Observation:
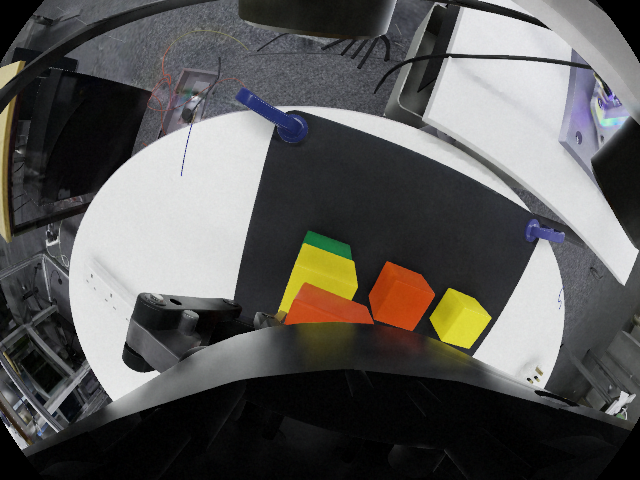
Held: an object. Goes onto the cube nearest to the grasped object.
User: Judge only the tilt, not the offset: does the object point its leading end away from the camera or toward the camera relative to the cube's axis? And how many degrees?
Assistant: Away, 15 deg
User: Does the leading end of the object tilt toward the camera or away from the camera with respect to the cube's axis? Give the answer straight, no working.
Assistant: Away
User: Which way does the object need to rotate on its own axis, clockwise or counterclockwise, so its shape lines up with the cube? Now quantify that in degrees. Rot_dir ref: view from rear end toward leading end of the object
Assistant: Counterclockwise, 1 deg
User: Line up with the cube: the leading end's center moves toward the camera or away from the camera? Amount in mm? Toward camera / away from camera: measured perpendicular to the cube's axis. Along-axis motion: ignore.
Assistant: Toward, 10.6 mm
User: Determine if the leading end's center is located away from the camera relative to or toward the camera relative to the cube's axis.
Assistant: Away
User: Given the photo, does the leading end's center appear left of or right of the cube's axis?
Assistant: Right
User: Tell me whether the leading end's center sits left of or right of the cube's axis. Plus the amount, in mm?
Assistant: Right, 7.3 mm
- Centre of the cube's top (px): x=315, y=302
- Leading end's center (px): x=323, y=323
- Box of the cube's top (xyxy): [276, 263, 358, 335]
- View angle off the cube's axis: 32 deg
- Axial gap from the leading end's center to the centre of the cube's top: 11.5 mm
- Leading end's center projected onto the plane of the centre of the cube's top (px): x=323, y=315
